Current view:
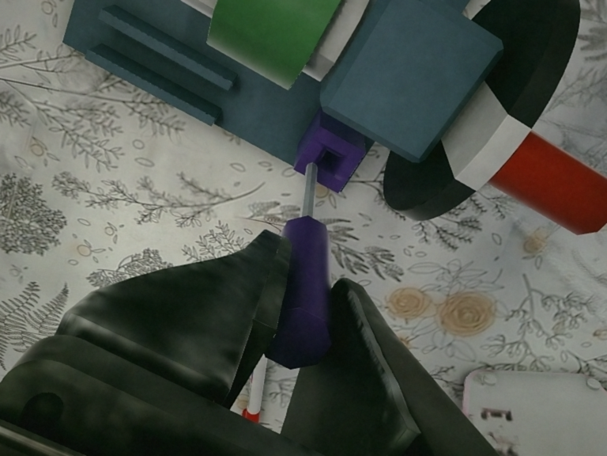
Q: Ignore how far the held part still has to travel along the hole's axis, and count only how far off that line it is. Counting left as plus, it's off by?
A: 8 mm

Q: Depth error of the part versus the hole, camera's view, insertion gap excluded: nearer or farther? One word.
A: farther

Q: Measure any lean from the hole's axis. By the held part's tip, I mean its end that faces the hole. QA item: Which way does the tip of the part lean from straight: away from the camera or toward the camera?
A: The tip leans 7° away from the camera.
